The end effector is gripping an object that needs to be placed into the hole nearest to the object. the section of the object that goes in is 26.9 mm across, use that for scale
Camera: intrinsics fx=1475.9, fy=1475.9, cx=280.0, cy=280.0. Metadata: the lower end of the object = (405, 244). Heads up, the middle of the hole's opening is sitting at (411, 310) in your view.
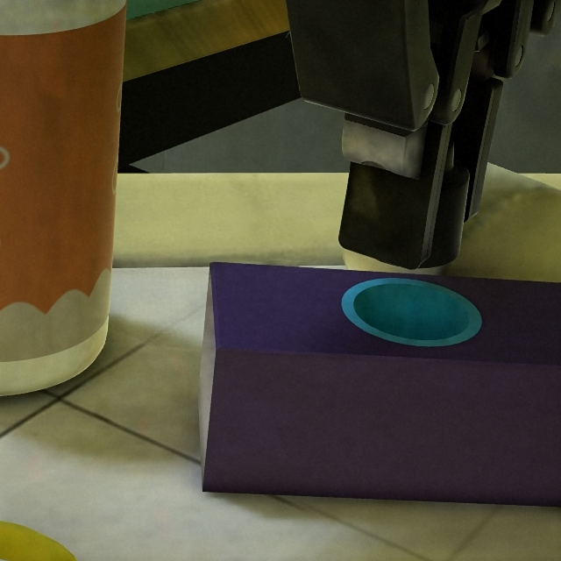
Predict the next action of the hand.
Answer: Shift the object 4.0 mm to the right and 1.4 mm nearer to the camera. Then guide it straight in.
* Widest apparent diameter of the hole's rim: 117 px
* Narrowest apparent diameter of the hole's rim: 54 px
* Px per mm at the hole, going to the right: 4.0
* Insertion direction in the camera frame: [-0.10, 0.89, 0.45]
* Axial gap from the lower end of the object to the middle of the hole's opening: 17.3 mm
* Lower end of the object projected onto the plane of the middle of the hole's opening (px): (396, 305)
